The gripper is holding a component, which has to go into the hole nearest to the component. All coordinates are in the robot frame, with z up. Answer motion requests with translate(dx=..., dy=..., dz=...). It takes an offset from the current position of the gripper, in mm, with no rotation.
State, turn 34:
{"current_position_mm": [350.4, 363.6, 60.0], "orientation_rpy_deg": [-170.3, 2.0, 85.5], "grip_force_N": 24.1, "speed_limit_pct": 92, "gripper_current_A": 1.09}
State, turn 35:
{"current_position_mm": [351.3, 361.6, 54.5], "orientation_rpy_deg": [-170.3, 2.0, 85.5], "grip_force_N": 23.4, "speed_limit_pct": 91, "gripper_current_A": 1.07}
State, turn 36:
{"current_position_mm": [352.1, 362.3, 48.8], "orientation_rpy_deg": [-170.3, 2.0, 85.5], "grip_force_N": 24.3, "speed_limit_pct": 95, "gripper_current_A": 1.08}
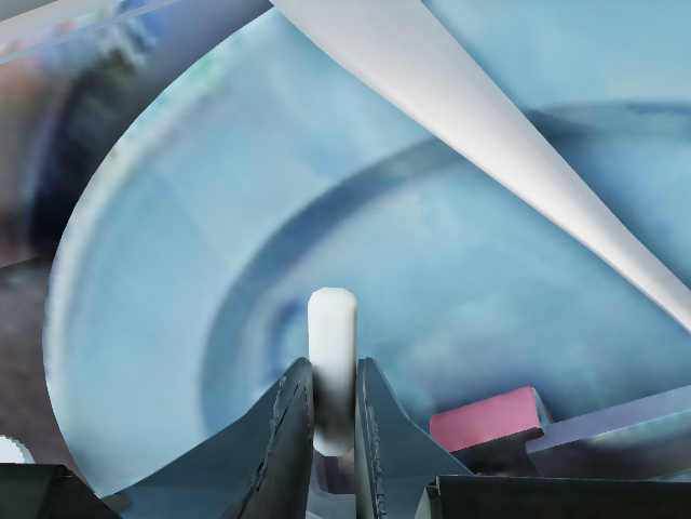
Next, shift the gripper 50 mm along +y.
translate(dx=0.0, dy=50.0, dz=0.0)

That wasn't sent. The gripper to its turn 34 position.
translate(dx=-1.7, dy=1.3, dz=11.2)
